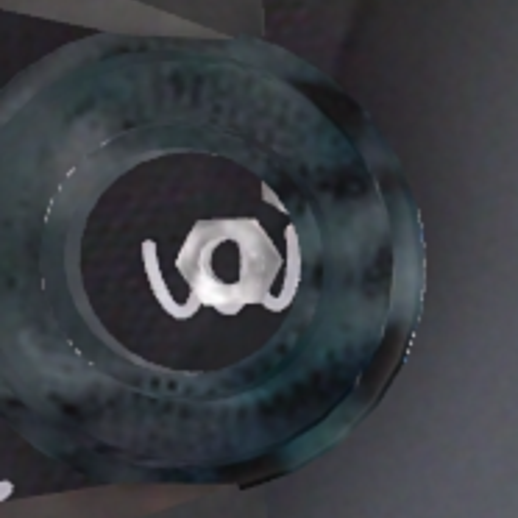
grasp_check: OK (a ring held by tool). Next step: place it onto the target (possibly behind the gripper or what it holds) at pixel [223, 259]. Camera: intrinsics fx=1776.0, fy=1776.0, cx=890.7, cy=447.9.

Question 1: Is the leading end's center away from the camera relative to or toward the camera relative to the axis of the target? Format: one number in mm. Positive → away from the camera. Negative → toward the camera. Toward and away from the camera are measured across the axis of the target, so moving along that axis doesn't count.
1.8

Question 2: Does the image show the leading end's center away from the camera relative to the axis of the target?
yes

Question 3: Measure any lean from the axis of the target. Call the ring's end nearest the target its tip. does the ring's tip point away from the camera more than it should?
yes

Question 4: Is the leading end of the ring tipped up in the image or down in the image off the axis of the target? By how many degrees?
down, 1°
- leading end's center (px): (195, 262)
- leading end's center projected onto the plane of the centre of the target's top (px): (205, 263)
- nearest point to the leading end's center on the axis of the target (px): (213, 259)
